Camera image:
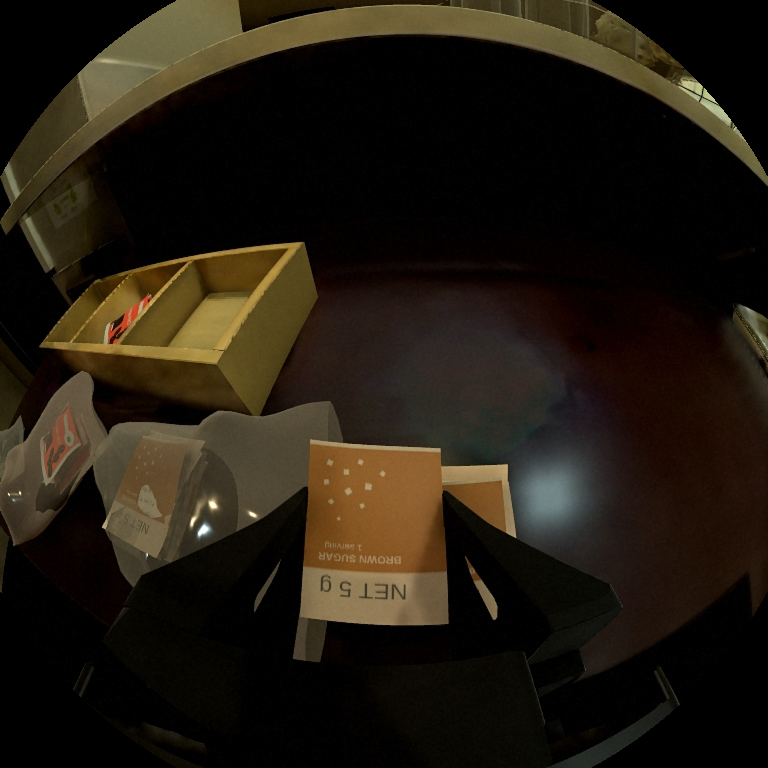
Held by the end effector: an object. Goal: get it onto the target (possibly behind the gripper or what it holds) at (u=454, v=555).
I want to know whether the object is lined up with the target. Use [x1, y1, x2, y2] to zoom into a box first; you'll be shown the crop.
[220, 338, 650, 768]
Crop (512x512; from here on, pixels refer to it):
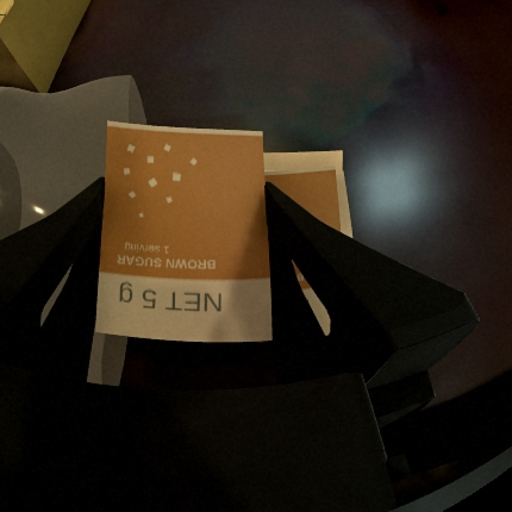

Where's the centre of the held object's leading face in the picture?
[195, 233]

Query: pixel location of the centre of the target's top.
[279, 258]

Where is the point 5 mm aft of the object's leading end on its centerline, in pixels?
[195, 232]

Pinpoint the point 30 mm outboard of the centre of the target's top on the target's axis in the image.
[296, 249]

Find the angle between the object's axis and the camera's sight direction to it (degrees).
5 deg

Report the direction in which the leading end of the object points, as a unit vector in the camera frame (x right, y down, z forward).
[-0.02, 0.56, 0.83]

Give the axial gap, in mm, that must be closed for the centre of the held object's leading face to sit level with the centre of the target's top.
Unclear from nearly end-on: roughly 12 to 26 mm. A side view would settle it.

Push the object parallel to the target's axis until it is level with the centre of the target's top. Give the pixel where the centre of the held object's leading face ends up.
[199, 242]

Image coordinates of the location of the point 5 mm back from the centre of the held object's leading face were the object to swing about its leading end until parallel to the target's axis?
[194, 231]

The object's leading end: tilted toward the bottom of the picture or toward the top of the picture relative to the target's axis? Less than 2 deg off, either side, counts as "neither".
up

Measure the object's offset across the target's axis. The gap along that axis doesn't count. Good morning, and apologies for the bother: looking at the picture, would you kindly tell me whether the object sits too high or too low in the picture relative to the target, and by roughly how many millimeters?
Too high, by 7.3 mm

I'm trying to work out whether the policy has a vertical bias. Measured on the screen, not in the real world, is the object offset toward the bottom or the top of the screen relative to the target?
Top

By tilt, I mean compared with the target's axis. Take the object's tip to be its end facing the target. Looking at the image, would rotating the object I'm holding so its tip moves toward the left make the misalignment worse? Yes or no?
Yes

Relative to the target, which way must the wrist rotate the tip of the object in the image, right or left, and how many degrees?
Right, 5 degrees
